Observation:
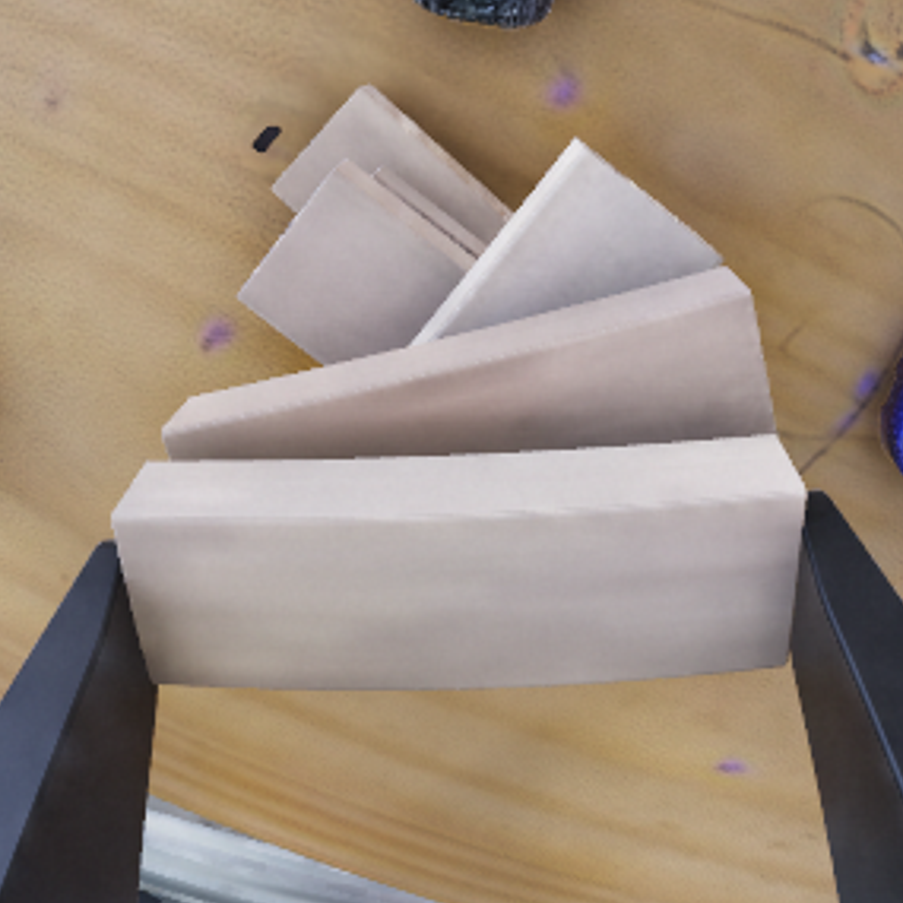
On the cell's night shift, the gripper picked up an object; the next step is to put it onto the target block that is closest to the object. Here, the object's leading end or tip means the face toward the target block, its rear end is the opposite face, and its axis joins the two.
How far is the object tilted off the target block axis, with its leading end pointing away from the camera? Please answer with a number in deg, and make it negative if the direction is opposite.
-5
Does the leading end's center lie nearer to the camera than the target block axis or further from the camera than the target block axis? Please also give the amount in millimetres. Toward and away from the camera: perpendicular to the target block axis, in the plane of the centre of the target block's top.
further, 8.9 mm
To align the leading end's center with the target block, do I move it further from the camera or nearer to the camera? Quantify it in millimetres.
nearer, 8.9 mm
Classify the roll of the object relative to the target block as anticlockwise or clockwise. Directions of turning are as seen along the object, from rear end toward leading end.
clockwise
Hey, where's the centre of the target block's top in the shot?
[470, 458]
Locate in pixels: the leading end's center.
[462, 541]
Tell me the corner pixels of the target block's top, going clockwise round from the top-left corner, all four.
[156, 429], [751, 285], [785, 473], [217, 598]
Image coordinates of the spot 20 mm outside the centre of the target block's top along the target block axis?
[465, 530]
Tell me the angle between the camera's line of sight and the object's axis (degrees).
32°
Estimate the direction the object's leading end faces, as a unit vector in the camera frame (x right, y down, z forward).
[0.08, -0.24, 0.97]
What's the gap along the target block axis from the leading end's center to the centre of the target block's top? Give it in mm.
5.1 mm
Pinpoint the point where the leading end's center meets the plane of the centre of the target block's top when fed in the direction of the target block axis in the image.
[463, 523]
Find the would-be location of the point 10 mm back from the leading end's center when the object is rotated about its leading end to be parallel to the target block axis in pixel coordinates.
[459, 580]
